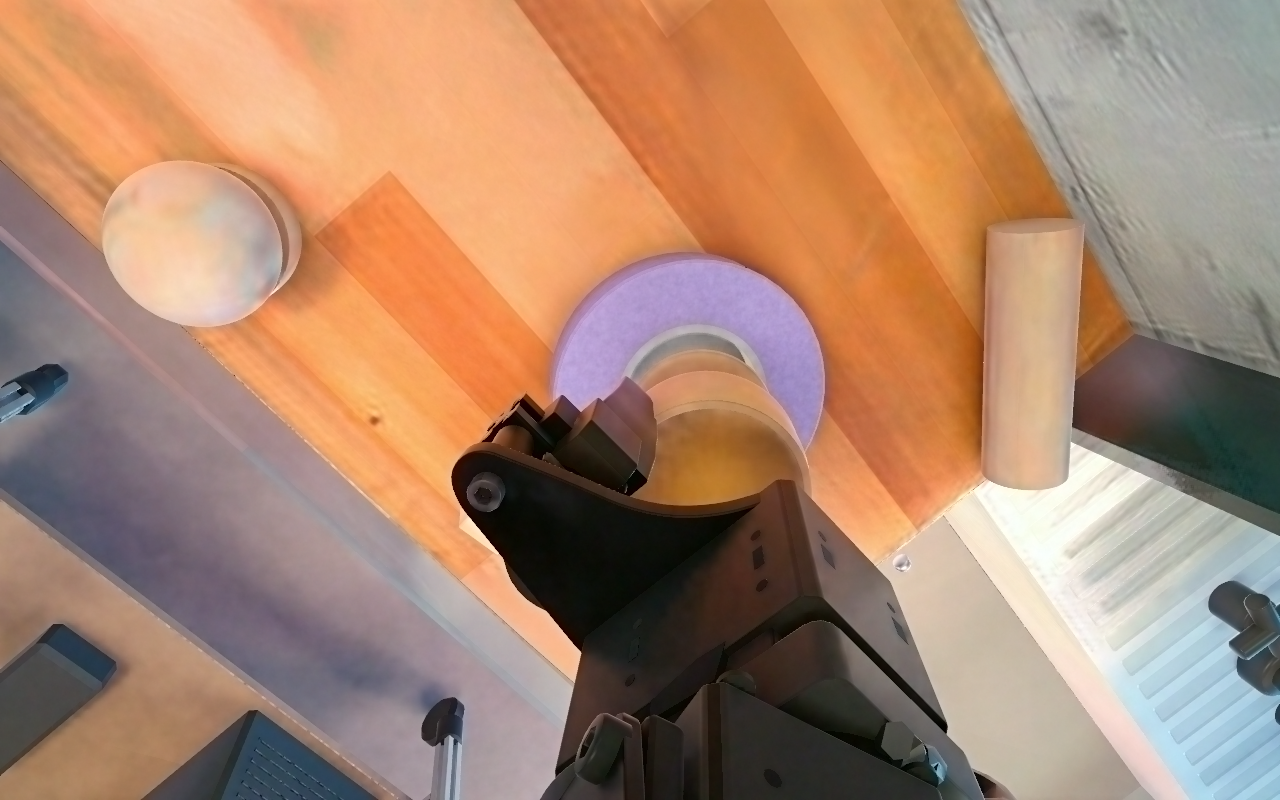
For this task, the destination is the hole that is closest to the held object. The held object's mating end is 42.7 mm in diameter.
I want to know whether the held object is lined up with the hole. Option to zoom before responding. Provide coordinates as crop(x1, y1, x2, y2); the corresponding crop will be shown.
crop(510, 200, 880, 570)
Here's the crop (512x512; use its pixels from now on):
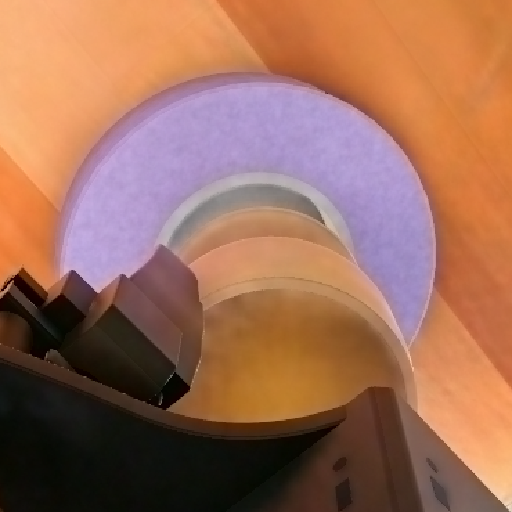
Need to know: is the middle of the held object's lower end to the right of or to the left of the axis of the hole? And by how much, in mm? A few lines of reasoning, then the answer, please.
Leading end at [263, 304], hole at [253, 276]
Gap along the axis ≈ 25.7 mm
Pushed straight in, it lands at [236, 268]
Its miss has a component of 16.5 px to the left
Scale that way ≈ 4.2 px/mm
Offset = 16.5 / 4.2 = 3.9 mm
So: Left, 3.9 mm
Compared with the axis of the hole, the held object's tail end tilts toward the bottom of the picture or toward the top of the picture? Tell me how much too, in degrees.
Up, 1°
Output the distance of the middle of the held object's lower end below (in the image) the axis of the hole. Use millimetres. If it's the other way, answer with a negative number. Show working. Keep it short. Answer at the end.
Leading end at [263, 304], hole at [253, 276]
Gap along the axis ≈ 25.7 mm
Pushed straight in, it lands at [236, 268]
Its miss has a component of 9.1 px toward the top of the picture
Scale that way ≈ 4.09 px/mm
Offset = 9.1 / 4.09 = 2.2 mm
So: -2.2
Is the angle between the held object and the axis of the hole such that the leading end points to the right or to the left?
Right
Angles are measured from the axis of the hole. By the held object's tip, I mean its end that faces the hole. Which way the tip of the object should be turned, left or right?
It should be turned to the left.
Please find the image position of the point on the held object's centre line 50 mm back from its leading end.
[275, 398]
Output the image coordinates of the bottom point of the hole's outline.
[251, 364]
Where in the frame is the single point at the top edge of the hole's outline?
[255, 183]
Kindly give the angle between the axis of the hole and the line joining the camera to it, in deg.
23°
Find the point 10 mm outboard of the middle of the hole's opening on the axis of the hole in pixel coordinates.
[263, 290]
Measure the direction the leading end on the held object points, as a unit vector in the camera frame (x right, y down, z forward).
[0.03, -0.29, 0.96]
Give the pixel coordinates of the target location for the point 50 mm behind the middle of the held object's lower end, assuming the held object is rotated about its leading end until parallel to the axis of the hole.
[334, 403]
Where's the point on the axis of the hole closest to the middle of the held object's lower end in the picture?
[281, 313]
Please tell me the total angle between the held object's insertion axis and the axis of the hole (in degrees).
12°
